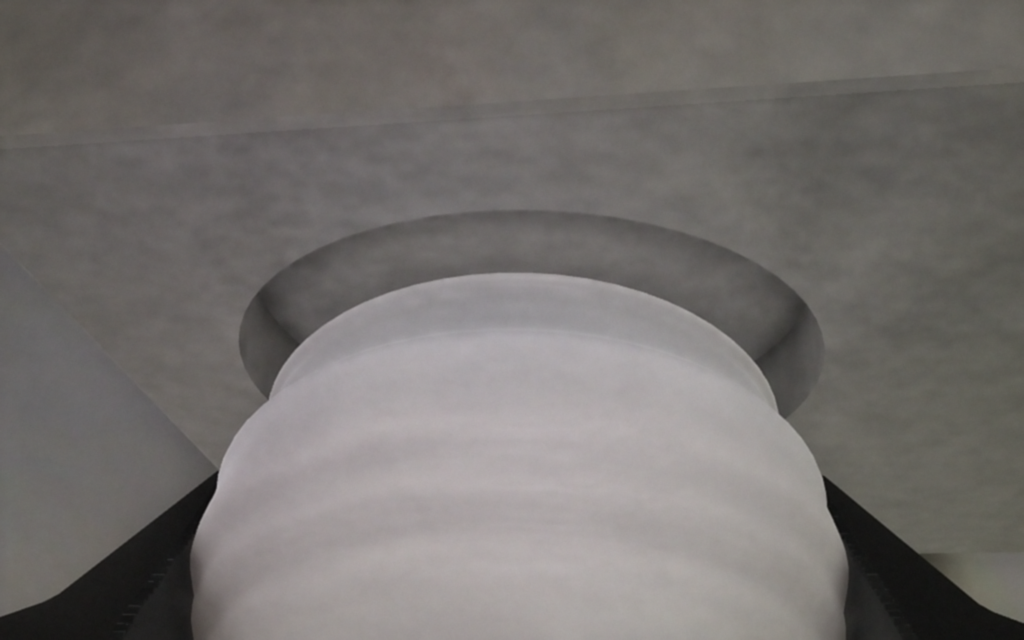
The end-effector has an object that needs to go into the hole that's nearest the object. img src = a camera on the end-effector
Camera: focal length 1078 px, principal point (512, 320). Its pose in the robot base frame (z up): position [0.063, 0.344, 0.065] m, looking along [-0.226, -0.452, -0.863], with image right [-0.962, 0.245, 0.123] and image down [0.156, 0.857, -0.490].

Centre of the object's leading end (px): (522, 441)
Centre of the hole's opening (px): (529, 377)
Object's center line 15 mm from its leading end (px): (519, 567)
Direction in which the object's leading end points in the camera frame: [0.02, -0.75, 0.66]
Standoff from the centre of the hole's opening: 7.7 mm
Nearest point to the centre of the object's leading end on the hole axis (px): (527, 441)
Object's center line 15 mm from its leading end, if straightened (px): (518, 579)
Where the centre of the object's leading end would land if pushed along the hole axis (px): (523, 376)

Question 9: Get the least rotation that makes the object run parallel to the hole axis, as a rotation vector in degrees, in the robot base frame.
[-11, 3, 1]

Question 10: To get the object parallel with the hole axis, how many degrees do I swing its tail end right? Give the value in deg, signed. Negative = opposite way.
0

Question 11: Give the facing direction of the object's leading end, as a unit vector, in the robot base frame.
[-0.29, -0.94, -0.20]

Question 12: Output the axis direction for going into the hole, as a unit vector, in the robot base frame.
[-0.28, -0.96, 0.00]

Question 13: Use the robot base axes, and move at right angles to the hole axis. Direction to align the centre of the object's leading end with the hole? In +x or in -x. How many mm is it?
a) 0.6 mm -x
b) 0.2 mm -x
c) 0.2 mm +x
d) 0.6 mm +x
a

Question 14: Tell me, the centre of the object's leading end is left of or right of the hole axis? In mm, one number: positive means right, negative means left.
-0.6

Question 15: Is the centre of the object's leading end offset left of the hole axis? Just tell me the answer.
Yes

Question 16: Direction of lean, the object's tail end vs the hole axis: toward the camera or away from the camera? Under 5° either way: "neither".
Toward

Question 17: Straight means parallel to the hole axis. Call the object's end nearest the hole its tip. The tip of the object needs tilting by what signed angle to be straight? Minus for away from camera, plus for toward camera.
+12°
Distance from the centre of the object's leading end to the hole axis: 0.6 mm
